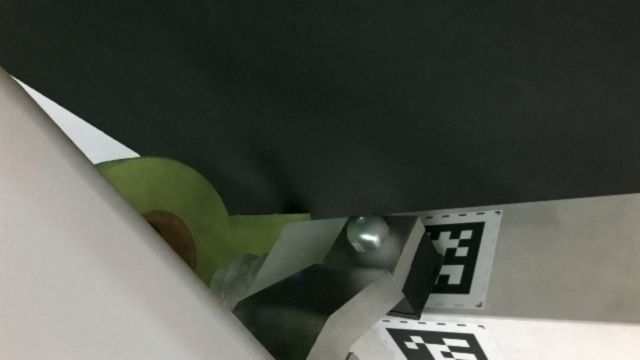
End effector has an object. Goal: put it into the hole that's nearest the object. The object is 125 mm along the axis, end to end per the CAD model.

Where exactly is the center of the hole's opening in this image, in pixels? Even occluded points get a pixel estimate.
[157, 260]
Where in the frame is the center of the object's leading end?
[231, 291]
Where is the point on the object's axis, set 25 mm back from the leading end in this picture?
[289, 293]
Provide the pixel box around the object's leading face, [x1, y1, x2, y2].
[207, 260, 253, 323]
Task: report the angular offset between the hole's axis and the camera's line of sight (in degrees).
34
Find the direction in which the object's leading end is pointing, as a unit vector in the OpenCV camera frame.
[-0.80, 0.12, 0.59]
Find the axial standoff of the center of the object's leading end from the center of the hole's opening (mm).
27
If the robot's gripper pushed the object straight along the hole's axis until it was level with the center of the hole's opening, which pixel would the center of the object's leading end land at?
[181, 284]
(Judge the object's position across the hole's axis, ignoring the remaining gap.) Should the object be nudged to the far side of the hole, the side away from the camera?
No
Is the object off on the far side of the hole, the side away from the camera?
Yes
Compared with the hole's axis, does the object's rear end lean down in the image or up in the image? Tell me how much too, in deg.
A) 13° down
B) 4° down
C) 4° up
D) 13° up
C
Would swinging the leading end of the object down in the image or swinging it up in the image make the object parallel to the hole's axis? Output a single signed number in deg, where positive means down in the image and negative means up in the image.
-4
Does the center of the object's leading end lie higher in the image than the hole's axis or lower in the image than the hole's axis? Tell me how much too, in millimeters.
7 mm lower
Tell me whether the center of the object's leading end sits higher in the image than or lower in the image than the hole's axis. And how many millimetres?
7 mm lower
